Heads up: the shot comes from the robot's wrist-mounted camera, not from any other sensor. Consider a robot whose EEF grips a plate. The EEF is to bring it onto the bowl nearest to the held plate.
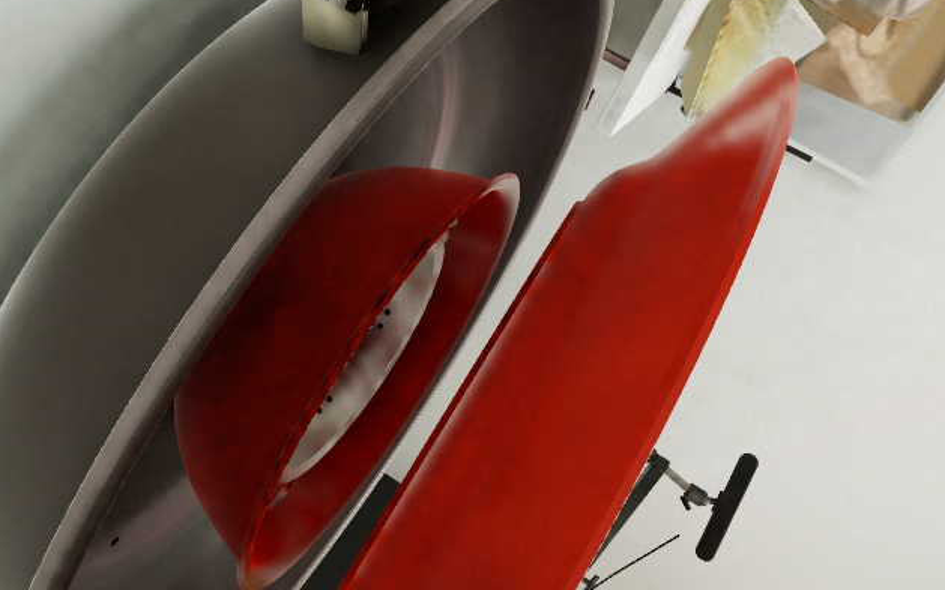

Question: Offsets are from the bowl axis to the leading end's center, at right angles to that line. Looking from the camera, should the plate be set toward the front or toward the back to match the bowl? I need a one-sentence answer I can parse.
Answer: It should be set toward the back.

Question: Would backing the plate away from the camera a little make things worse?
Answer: No

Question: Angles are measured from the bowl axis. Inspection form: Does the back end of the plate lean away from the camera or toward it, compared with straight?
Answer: The back end leans 4° away from the camera.

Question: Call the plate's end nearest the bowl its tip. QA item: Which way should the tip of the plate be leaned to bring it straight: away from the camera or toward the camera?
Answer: The tip should be leaned 4° away from the camera.
